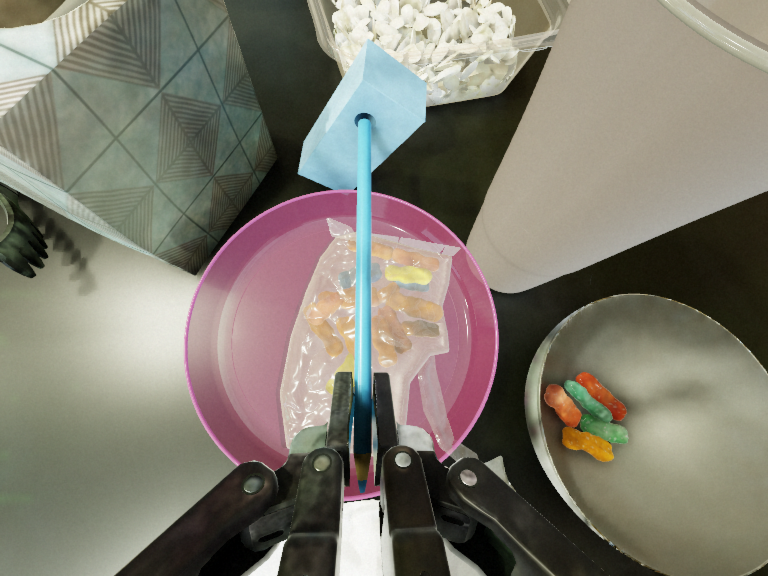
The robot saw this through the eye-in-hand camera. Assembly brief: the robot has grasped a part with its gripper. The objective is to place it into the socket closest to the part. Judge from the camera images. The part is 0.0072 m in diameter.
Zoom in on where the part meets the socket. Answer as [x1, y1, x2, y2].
[310, 80, 410, 180]
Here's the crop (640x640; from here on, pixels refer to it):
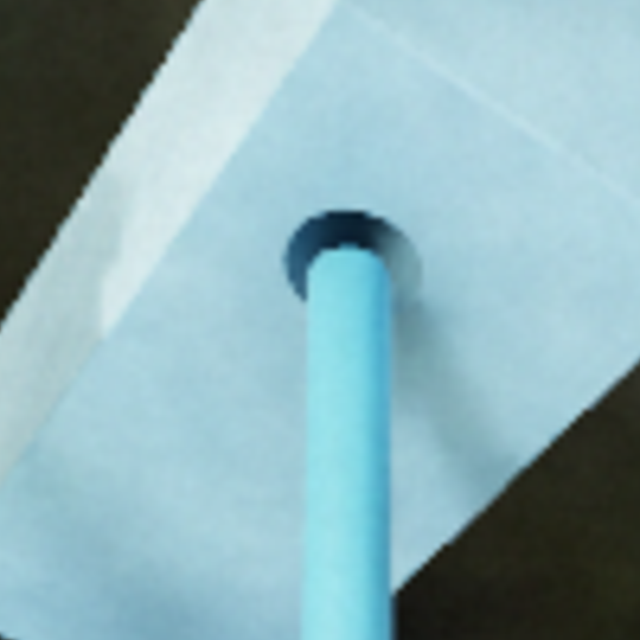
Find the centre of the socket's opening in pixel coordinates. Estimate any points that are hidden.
(353, 268)
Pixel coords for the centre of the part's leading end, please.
(349, 275)
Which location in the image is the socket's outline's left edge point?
(283, 255)
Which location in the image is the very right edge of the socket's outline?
(422, 281)
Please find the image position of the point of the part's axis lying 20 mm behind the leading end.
(348, 465)
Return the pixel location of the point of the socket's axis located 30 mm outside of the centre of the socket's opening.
(319, 552)
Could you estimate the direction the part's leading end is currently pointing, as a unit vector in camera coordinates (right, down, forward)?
[-0.01, -0.95, 0.31]
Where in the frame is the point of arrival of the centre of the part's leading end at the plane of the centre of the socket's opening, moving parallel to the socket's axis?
(352, 248)
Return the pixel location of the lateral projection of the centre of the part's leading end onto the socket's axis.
(350, 295)
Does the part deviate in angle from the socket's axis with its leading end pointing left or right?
Left
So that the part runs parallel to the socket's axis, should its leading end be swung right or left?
Right
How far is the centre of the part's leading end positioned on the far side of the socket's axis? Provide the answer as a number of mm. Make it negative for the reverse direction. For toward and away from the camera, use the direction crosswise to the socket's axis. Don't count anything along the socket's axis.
-2
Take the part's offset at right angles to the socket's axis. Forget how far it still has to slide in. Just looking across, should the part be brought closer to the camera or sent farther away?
farther away
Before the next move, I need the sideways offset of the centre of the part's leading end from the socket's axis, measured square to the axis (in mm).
2 mm
